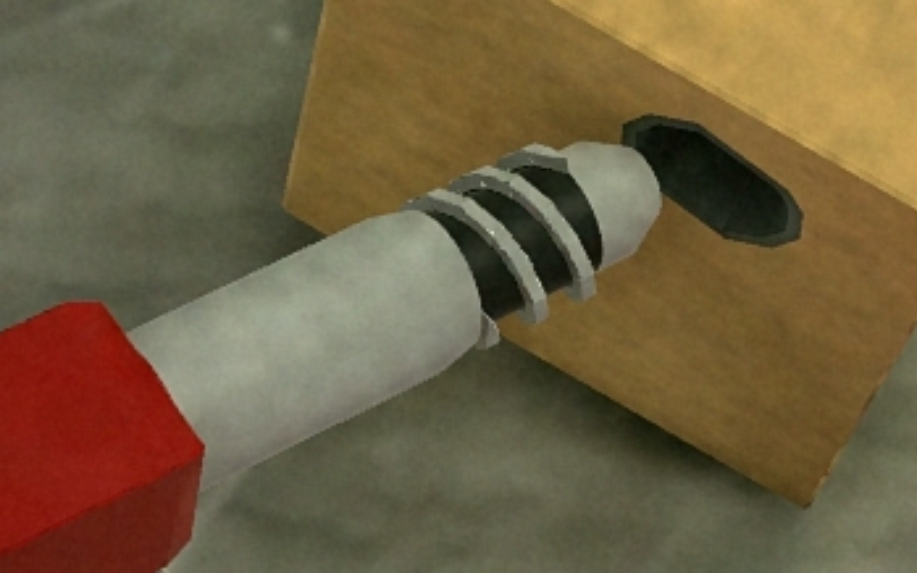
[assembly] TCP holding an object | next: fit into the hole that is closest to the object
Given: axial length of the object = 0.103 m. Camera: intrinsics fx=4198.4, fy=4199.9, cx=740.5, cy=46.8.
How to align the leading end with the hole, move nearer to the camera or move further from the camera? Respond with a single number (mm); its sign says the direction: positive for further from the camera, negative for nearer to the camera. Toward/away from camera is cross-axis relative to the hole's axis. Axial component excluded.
+1.8

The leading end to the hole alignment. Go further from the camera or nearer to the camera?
further

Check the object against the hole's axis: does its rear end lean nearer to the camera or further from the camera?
nearer

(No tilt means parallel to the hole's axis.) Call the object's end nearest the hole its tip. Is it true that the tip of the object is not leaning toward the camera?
Yes

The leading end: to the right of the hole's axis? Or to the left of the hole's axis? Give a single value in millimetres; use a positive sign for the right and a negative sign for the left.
-5.3
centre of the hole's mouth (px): (711, 181)
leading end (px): (640, 180)
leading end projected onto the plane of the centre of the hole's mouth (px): (663, 143)
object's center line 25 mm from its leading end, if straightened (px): (500, 408)
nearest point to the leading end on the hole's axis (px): (688, 219)
